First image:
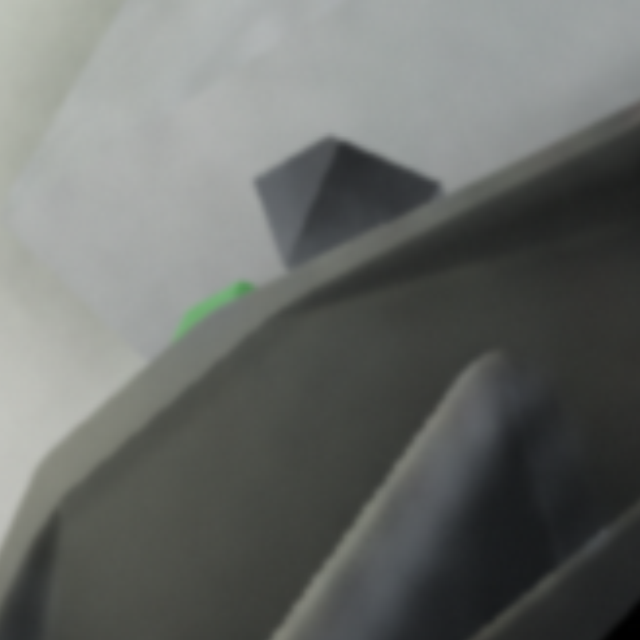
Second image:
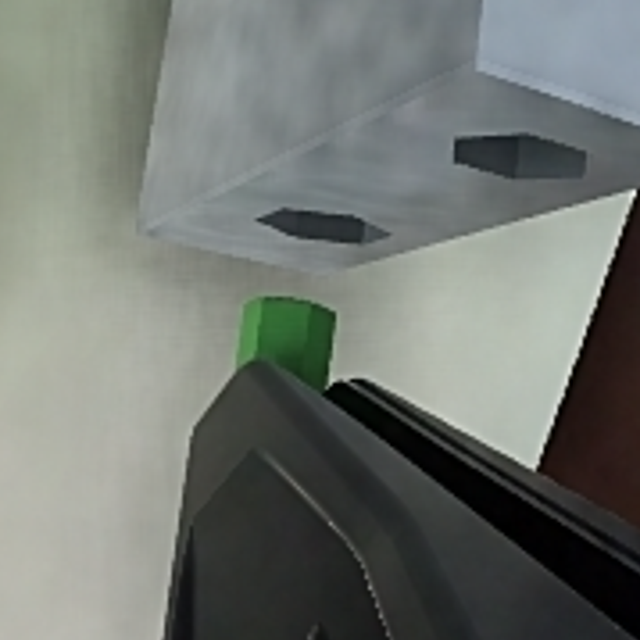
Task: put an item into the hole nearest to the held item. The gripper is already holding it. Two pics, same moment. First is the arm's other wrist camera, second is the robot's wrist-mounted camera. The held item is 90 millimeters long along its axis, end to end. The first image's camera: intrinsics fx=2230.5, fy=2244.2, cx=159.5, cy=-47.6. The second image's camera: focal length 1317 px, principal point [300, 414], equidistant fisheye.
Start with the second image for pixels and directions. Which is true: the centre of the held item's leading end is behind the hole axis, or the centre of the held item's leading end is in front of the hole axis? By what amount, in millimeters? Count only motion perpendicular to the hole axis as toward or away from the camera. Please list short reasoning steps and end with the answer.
The second image: leading end at [290, 305], hole at [324, 227]
The first image: leading end at [263, 338], hole at [360, 226]
Let g be the gap along the axis, d the offset away from the second image's camera, and s the offset to the right in the second image
s ≈ -1.9 mm
In the second image it looks 6.8 mm out along the axis: 0.97 g + 0.23 d = 6.8
In the first image it looks 6.7 mm out along the axis: 0.71 g + 0.7 d + 0.07 s = 6.7
Solving: g = 6.2 mm, d = 3.5 mm
Answer: 3.5 mm behind
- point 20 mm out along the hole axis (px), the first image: [231, 539]
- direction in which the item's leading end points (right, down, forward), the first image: [0.34, -0.55, 0.77]
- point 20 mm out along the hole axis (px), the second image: [293, 470]
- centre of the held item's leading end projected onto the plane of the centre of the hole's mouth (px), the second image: [300, 234]
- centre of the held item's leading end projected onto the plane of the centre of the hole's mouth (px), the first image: [300, 253]
